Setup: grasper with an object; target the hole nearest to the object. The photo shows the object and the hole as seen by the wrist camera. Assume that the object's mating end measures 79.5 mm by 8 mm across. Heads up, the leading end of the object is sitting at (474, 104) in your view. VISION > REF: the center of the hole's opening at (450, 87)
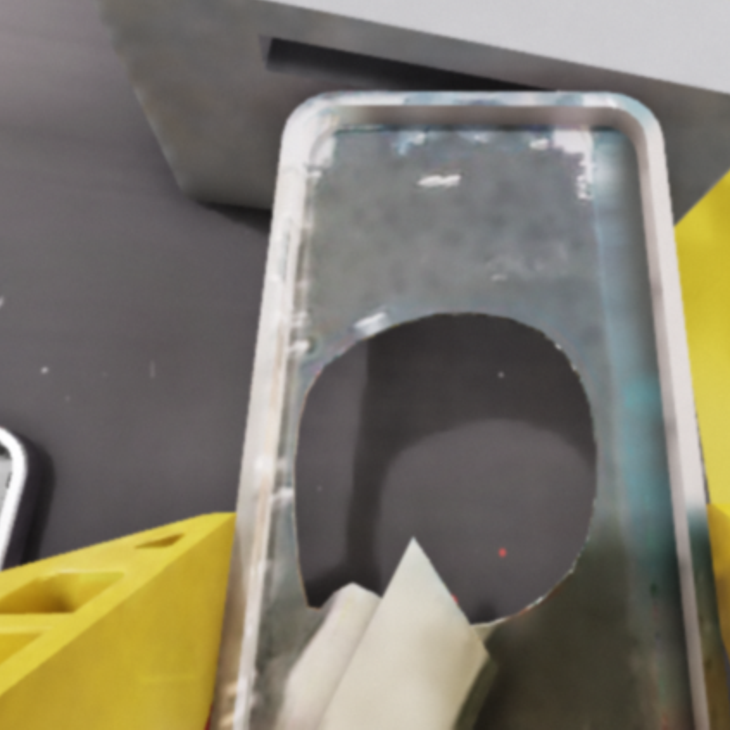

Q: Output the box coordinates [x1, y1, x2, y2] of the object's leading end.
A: [315, 90, 631, 116]

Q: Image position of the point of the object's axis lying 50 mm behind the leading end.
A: (473, 319)

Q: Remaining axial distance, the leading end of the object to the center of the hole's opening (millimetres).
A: 5 mm

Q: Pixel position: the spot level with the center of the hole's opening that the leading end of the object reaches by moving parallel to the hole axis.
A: (474, 87)

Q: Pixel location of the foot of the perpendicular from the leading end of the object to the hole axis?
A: (449, 103)

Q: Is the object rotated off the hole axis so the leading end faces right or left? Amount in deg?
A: Left, 1°

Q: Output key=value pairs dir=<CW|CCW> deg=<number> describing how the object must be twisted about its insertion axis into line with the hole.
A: dir=CW deg=12

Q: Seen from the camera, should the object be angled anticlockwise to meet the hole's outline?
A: No

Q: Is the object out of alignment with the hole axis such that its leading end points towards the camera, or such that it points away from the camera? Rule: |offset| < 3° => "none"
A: Towards

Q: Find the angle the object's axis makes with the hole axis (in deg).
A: 8°
